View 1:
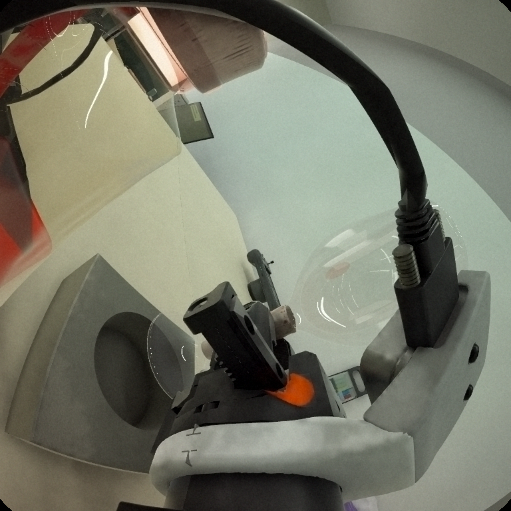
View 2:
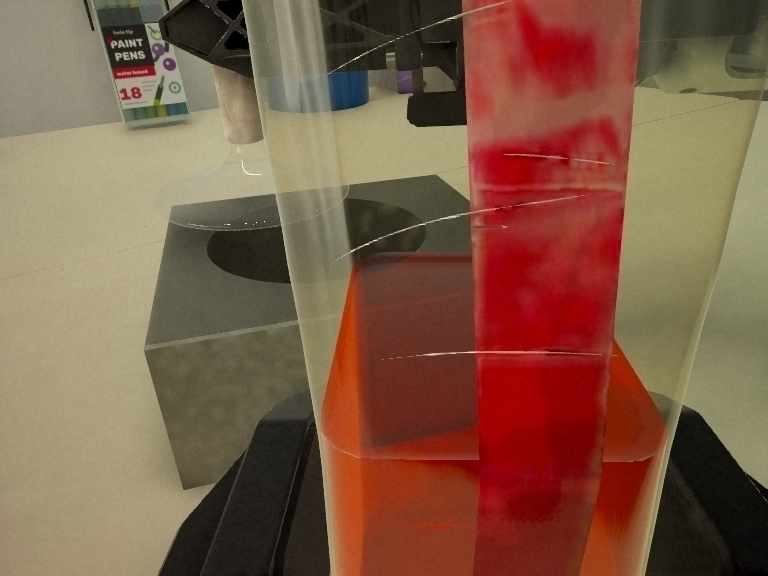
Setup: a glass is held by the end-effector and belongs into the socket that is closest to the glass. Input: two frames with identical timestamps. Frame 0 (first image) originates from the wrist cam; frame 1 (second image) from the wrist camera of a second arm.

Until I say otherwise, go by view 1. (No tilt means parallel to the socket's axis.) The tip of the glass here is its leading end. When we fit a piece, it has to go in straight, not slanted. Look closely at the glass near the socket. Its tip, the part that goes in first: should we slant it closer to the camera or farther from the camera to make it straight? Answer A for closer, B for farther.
A
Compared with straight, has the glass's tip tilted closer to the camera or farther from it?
Farther from the camera.
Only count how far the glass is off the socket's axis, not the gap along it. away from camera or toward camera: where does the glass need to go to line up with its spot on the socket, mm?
toward camera, 31.5 mm
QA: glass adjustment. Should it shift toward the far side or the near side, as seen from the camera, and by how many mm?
Near side, 31.5 mm
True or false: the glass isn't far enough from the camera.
False
